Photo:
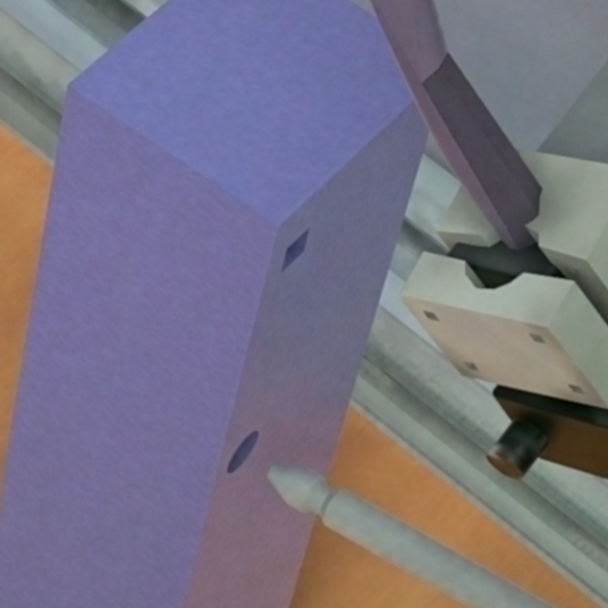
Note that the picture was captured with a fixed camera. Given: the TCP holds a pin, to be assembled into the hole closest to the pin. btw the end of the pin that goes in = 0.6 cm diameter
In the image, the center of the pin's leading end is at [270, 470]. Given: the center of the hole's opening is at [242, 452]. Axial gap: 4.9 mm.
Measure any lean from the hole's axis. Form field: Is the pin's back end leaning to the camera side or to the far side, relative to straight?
The back end leans 8° to the camera side.
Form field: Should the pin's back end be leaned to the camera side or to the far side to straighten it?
The back end should be leaned 8° to the far side.
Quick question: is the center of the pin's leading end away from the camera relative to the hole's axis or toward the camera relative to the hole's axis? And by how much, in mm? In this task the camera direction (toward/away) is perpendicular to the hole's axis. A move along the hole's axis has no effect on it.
away, 0.2 mm
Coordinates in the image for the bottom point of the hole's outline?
[228, 473]
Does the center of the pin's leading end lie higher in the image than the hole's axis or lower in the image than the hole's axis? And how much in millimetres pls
higher, 0.1 mm
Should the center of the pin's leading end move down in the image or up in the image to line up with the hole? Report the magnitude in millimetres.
down, 0.1 mm
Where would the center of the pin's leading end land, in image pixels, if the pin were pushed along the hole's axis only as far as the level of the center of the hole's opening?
[243, 451]
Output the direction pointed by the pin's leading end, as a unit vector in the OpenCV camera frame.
[-0.79, -0.43, 0.44]
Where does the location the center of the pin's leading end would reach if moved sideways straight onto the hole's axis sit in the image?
[269, 470]
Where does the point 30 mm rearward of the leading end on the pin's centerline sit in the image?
[441, 567]
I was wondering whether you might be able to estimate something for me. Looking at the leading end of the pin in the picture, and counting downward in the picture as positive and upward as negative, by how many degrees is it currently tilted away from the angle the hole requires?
+5°
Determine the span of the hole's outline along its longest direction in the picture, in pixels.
51 px
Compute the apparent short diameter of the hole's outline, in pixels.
13 px
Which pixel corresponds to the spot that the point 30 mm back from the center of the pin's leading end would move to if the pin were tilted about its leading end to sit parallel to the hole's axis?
[437, 587]
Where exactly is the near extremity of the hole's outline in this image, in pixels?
[237, 448]
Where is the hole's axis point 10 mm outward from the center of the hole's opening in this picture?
[297, 490]
